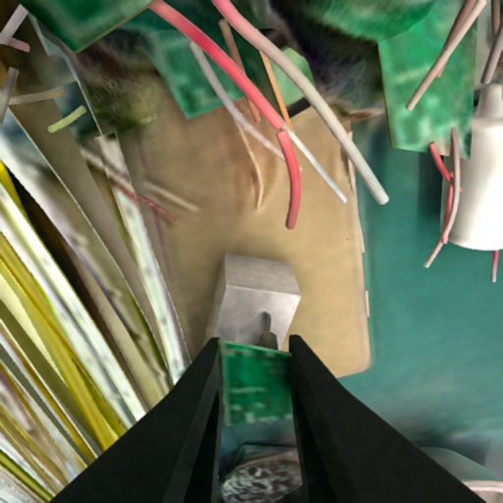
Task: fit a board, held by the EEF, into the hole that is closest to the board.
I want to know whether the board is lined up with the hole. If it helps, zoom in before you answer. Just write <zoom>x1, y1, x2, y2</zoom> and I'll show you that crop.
<zoom>170, 250, 340, 420</zoom>
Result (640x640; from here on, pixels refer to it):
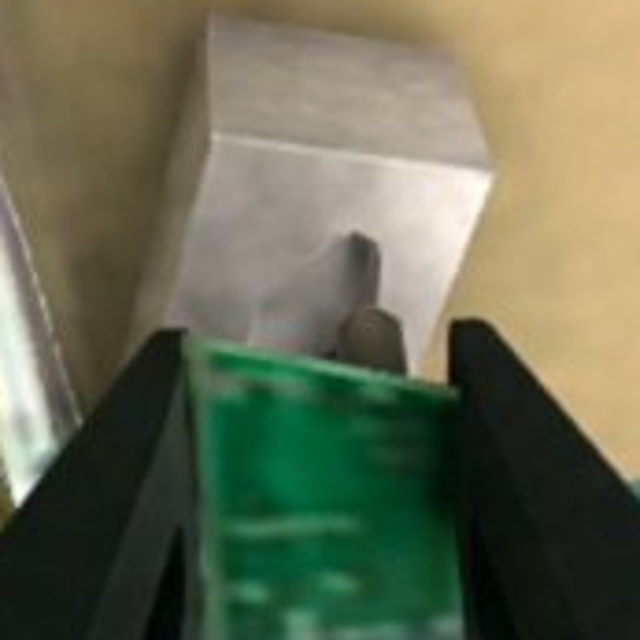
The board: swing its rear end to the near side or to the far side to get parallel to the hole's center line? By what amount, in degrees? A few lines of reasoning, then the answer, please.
Leading end at (320, 419)
10 mm back along its center line: (331, 513)
If it were straight, that would be at (332, 514)
The difference has a component of 1.0 px to the near side
At about 7.86 px/mm, that's 1.0 / 7.86 = 0.1 mm
Its rear end leans asin(0.1 / 10) = 1° that way, so its leading end points to the far side
So: Far side, 1 deg
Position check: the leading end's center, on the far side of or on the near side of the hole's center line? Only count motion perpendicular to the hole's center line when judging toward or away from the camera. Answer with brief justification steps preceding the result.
Leading end at (320, 419), hole at (304, 348)
Gap along the axis ≈ 13.8 mm
Pushed straight in, it lands at (306, 310)
Its miss has a component of 38.0 px to the near side
Scale that way ≈ 7.29 px/mm
Offset = 38.0 / 7.29 = 5.2 mm
So: Near side
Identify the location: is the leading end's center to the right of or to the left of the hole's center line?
Right
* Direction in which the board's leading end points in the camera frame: [-0.08, -0.50, 0.86]
